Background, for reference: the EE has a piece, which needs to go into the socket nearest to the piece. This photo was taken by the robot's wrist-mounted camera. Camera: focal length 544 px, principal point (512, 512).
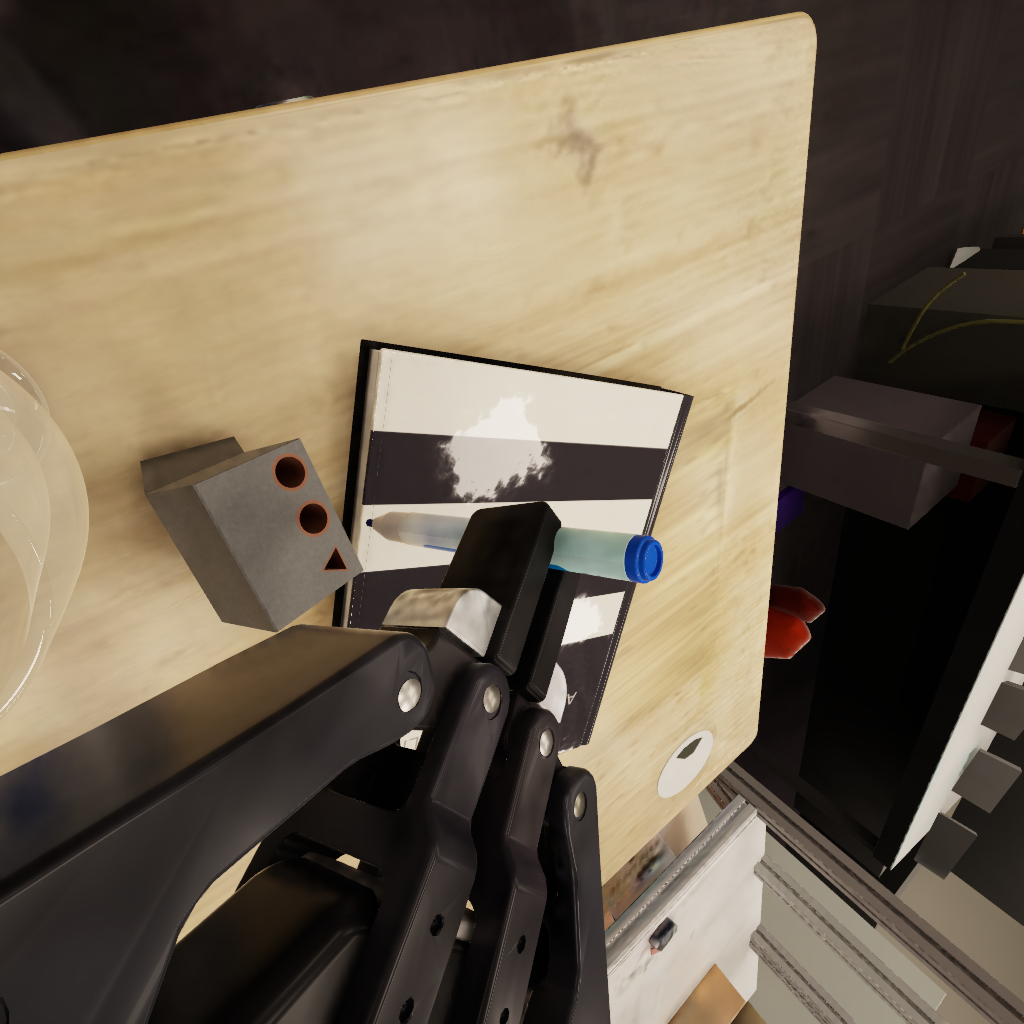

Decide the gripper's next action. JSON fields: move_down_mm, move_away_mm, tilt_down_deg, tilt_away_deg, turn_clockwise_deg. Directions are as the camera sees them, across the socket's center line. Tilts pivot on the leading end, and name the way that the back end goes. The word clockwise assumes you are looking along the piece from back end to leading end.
{"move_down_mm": -2.5, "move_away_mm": 0.1, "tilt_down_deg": -6, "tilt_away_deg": 2, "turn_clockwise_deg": 0}
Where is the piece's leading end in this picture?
(367, 522)
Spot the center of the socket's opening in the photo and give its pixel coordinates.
(313, 518)
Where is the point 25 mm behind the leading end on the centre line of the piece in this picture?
(418, 529)
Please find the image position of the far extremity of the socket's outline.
(327, 517)
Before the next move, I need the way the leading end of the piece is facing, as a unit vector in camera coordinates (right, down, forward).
[-0.75, -0.06, 0.66]
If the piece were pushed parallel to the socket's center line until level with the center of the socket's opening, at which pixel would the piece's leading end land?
(313, 525)
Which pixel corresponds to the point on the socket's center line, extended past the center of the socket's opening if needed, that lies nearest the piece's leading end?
(367, 514)
